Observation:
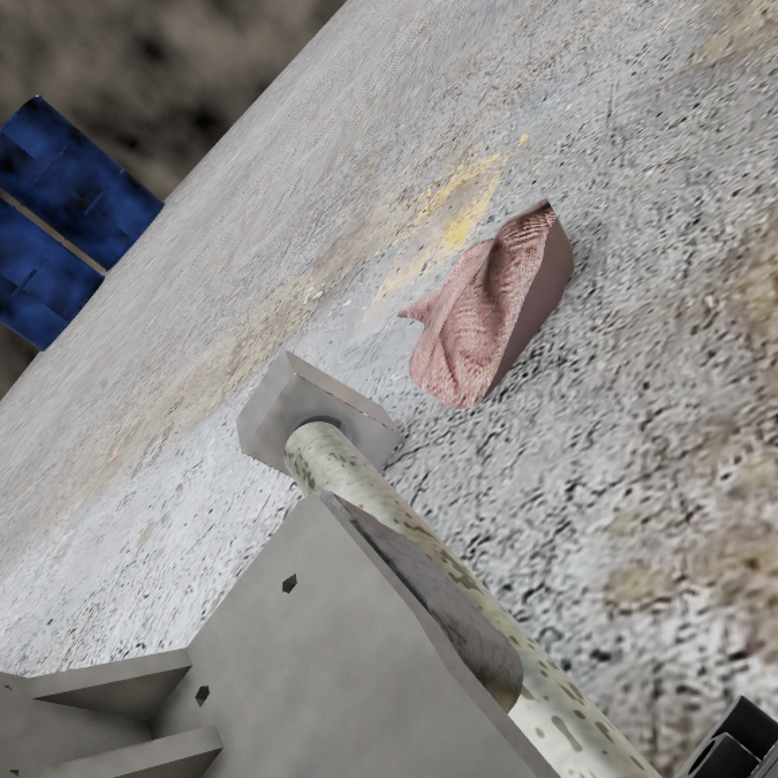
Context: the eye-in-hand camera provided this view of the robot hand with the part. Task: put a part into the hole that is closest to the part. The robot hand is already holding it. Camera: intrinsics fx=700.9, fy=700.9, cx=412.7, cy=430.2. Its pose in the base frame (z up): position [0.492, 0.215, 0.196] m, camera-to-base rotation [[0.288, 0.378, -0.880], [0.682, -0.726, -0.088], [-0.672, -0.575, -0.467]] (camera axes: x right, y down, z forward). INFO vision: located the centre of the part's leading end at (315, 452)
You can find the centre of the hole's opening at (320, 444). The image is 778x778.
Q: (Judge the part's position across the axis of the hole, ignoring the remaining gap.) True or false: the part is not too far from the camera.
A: True
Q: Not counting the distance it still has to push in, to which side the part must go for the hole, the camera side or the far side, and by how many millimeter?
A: To the far side, 9.1 mm.
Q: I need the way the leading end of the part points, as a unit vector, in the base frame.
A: [-0.99, -0.11, 0.06]
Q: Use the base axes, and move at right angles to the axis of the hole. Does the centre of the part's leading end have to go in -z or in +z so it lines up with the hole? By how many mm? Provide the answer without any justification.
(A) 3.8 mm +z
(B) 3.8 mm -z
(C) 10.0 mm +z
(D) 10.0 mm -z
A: D
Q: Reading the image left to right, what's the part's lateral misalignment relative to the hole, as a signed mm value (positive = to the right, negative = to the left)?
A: -4.2 mm
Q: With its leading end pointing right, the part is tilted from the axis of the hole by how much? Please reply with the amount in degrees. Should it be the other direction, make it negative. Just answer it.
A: -7.0
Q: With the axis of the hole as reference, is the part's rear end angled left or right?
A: right
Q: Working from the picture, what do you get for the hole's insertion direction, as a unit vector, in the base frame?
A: [-1.00, 0.00, 0.00]
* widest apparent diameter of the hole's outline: 63 px
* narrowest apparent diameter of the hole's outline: 56 px
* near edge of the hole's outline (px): (309, 417)
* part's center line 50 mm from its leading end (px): (345, 491)
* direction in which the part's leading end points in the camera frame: [-0.40, -0.33, 0.85]
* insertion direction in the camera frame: [-0.29, -0.38, 0.88]
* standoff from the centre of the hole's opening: 25.4 mm
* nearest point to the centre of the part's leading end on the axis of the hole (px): (328, 463)
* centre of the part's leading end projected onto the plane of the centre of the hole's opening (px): (308, 433)
